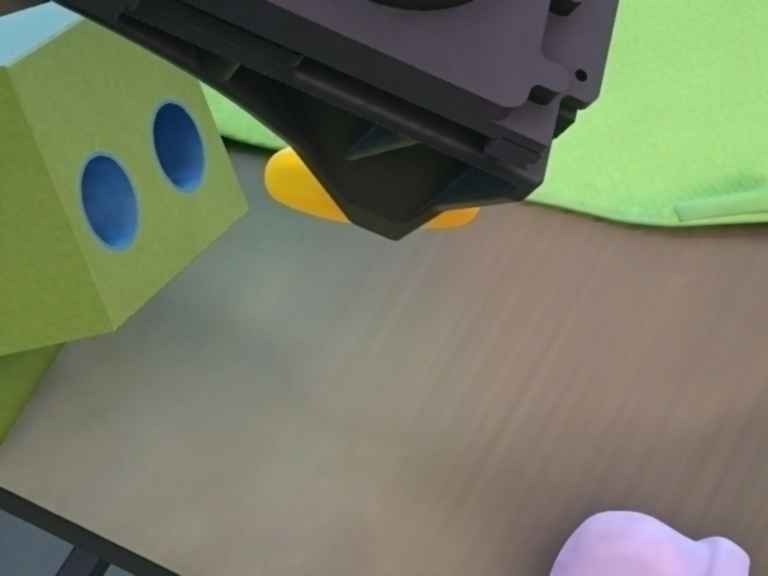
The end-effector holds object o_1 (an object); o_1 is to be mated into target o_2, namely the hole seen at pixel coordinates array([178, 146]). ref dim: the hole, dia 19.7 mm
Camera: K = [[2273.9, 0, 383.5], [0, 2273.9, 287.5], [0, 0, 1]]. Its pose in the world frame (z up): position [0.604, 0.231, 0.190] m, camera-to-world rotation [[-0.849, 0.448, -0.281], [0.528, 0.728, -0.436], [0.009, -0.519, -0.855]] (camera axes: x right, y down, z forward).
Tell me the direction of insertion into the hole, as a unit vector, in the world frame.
[0.69, -0.53, -0.50]

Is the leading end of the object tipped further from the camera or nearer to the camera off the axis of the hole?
nearer

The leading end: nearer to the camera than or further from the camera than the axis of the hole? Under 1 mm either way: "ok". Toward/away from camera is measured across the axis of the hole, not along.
further

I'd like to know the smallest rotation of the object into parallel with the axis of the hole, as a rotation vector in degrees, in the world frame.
[12, 8, 8]

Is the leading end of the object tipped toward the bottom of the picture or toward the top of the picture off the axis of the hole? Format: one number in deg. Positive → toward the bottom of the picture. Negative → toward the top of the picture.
-16

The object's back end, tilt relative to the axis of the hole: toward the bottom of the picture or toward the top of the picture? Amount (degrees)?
16 degrees down

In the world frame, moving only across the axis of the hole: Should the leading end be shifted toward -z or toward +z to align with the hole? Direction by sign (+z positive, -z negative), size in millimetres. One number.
9.8
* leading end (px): (267, 174)
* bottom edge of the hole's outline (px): (189, 189)
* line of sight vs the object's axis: 66 degrees
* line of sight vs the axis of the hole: 58 degrees
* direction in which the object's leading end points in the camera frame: [-0.93, -0.08, 0.35]
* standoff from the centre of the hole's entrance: 17.3 mm
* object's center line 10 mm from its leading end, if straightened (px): (306, 165)
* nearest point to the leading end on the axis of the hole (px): (243, 129)
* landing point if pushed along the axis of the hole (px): (203, 190)
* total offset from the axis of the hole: 12.3 mm
